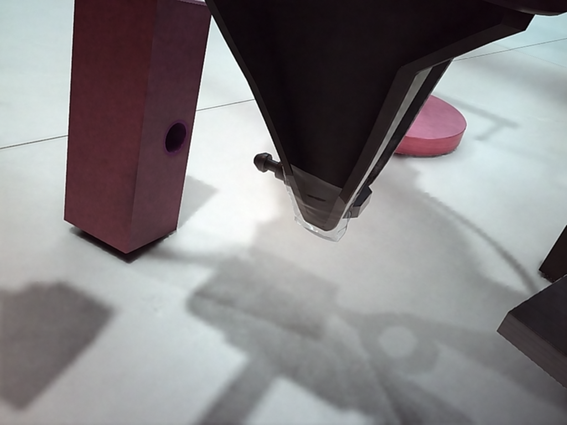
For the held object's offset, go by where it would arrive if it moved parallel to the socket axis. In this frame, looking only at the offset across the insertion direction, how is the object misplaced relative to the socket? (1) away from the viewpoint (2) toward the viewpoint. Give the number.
1
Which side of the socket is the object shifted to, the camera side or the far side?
The far side, 2.5 mm.
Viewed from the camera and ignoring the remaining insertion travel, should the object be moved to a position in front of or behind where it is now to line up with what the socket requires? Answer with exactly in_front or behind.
in_front
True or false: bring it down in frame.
True
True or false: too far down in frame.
False
